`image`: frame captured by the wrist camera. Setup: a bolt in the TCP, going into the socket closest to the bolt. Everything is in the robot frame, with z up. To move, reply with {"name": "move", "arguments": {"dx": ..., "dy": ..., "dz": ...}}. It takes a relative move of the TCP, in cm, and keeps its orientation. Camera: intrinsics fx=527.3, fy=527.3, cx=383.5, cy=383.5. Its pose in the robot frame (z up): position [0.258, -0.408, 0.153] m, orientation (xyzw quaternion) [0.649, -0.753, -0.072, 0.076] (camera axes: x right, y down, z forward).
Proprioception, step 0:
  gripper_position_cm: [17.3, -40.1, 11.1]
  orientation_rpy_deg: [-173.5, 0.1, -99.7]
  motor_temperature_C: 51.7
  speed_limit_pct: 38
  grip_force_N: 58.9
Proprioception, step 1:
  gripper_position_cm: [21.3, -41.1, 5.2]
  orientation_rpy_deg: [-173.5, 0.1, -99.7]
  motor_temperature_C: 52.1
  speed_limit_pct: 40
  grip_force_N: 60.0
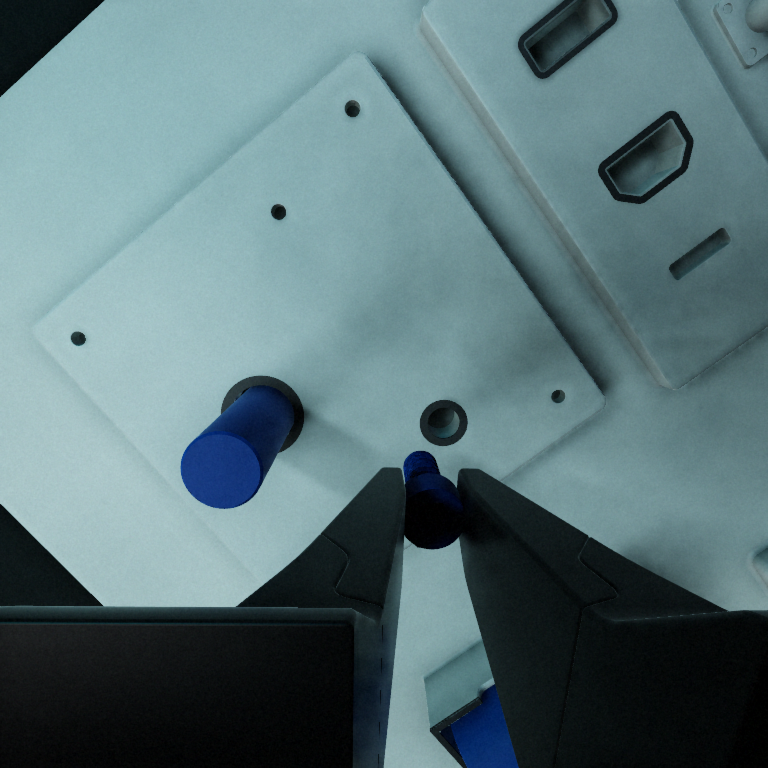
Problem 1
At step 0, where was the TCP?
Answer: [17.3, -40.1, 11.1]
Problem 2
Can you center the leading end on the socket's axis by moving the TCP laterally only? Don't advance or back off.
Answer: {"name": "move", "arguments": {"dx": 0.4, "dy": -0.9, "dz": 0.0}}
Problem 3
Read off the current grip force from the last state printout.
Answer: 60.0 N
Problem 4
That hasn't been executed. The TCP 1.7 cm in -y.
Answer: {"name": "move", "arguments": {"dx": 0.0, "dy": -1.7, "dz": 0.0}}
